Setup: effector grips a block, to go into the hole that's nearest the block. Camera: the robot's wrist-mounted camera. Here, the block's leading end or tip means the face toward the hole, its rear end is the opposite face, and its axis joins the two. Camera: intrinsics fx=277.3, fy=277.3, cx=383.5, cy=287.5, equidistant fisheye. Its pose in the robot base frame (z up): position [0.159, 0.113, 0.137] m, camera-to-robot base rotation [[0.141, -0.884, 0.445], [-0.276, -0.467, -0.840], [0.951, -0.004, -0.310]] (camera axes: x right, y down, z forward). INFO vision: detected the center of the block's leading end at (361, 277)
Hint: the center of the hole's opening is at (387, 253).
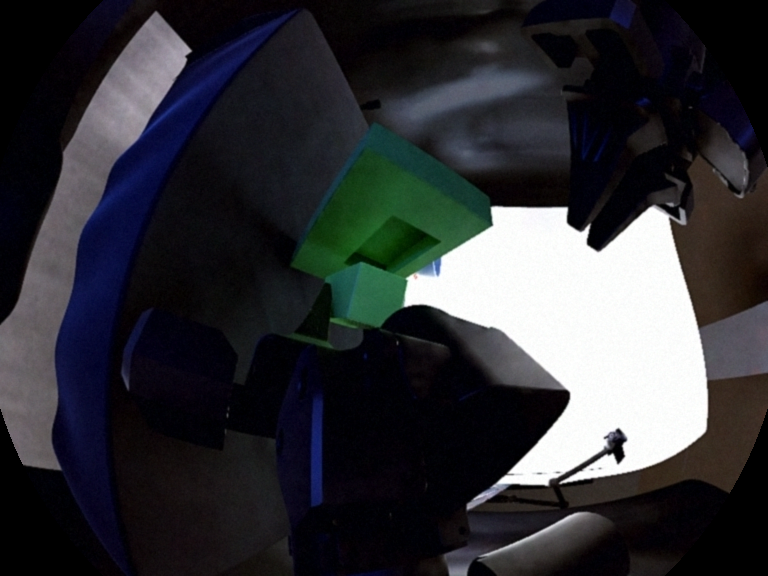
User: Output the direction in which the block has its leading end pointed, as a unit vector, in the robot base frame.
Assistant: [0.97, 0.20, 0.15]
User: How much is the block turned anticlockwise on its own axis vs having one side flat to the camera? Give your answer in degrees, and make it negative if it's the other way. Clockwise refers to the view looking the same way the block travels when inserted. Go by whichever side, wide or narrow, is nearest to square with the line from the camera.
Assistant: -21
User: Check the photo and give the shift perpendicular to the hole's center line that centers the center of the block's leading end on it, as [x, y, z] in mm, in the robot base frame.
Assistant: [0.0, -5.4, 11.6]
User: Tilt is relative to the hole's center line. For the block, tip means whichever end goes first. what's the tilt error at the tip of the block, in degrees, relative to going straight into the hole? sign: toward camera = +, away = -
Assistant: +14°
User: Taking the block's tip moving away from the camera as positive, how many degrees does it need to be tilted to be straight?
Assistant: 14°
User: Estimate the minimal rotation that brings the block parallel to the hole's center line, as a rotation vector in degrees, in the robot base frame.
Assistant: [0, 9, -11]
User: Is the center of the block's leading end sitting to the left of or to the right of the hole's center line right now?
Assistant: Left
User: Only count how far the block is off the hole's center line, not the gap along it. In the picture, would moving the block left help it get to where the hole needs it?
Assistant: No
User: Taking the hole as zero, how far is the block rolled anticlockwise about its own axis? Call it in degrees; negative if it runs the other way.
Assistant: -1
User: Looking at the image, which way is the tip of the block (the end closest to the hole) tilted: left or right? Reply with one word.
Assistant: right
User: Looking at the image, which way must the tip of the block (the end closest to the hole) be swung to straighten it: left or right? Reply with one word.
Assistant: left
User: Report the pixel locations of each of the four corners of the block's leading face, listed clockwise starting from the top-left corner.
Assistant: (325, 276), (361, 261), (408, 279), (362, 289)
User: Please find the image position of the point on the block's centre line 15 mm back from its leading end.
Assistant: (355, 301)
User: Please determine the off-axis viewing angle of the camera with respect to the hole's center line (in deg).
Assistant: 56
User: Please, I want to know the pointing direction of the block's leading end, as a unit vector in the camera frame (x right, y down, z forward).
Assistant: [0.23, -0.95, 0.22]
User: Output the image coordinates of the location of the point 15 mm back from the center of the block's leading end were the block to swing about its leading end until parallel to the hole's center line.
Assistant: (357, 300)
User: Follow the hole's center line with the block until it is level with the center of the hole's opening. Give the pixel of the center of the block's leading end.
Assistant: (367, 249)
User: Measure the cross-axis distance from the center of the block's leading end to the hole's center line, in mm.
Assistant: 13
